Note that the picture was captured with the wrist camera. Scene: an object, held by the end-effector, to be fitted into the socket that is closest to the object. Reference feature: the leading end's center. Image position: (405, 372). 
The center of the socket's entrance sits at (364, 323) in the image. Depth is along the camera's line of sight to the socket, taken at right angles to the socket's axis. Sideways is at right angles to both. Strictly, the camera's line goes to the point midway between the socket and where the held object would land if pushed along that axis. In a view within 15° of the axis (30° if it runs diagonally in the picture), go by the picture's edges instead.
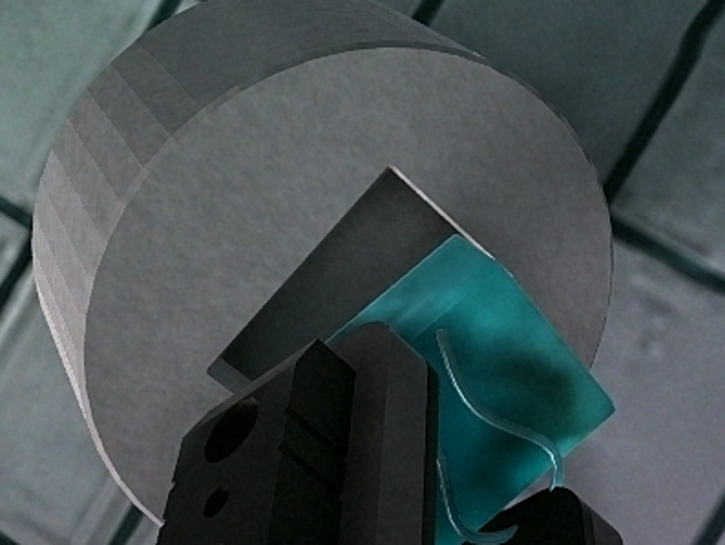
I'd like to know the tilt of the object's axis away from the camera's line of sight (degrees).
26.7
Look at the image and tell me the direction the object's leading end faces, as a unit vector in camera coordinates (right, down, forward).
[-0.23, -0.19, 0.95]
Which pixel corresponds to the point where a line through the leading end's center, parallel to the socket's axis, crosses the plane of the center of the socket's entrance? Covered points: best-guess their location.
(373, 336)
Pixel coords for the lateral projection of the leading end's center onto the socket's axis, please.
(396, 359)
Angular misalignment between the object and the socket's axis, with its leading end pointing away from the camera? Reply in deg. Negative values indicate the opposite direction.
10.2
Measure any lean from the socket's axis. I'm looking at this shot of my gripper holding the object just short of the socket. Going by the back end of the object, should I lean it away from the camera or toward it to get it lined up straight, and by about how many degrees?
Away from the camera, 10.2°
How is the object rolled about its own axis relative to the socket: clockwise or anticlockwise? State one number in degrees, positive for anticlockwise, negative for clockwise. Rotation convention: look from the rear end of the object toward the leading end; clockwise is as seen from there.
-9.8
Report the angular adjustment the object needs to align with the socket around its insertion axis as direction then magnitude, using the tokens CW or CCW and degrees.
CCW 9.8
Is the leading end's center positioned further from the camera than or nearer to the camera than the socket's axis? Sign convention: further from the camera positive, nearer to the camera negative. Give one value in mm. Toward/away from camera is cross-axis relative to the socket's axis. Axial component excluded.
2.2
